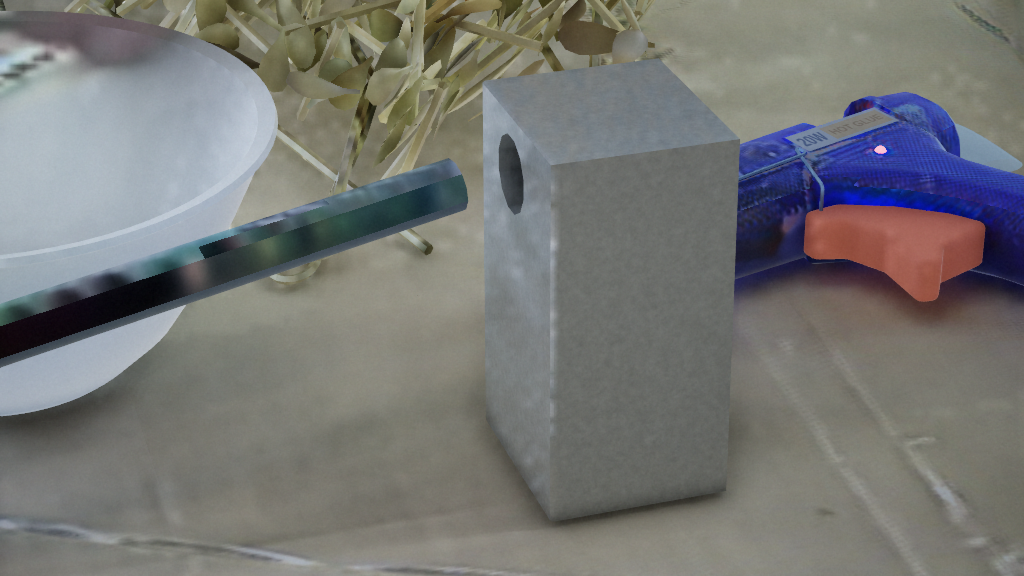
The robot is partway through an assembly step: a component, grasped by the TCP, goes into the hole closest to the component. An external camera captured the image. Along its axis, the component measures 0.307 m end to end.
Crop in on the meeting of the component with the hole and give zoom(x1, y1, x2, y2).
zoom(300, 40, 600, 340)
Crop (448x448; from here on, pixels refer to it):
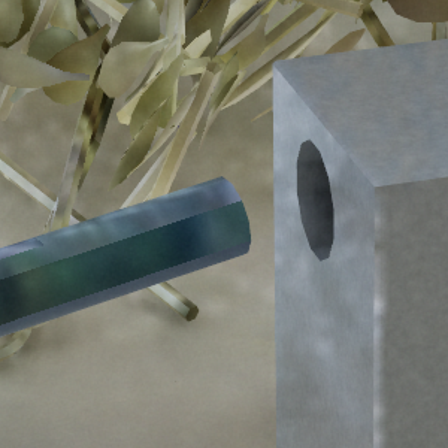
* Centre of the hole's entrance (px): (315, 200)
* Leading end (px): (231, 216)
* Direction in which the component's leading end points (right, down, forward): [0.87, -0.31, 0.38]
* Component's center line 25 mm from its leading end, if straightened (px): (35, 243)
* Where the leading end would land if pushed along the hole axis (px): (304, 205)
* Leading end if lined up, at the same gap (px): (241, 210)
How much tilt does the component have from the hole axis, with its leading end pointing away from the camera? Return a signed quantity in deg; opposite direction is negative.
7
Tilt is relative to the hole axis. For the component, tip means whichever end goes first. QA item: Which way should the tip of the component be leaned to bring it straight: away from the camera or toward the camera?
The tip should be leaned 7° toward the camera.
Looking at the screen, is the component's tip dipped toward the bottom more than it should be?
No
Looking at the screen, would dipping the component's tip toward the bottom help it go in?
Yes
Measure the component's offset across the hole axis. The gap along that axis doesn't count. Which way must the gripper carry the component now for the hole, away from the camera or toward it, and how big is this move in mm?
Toward the camera, 4.9 mm.
